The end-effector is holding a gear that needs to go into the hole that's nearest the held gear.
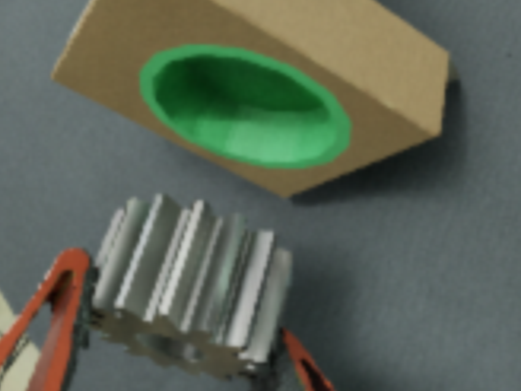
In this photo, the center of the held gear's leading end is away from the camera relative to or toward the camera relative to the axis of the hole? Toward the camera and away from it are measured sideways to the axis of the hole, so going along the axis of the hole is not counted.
Away
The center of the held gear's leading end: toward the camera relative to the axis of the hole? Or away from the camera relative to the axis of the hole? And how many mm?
11 mm away
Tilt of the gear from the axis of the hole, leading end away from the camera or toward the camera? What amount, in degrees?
8° away
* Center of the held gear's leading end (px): [204, 245]
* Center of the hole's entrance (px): [242, 114]
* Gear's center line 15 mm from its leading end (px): [184, 304]
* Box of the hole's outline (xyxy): [153, 55, 335, 162]
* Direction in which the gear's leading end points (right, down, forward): [0.25, -0.78, 0.58]
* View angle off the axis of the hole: 61°
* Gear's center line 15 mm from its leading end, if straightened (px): [184, 307]
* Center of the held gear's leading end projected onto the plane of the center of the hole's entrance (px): [239, 136]
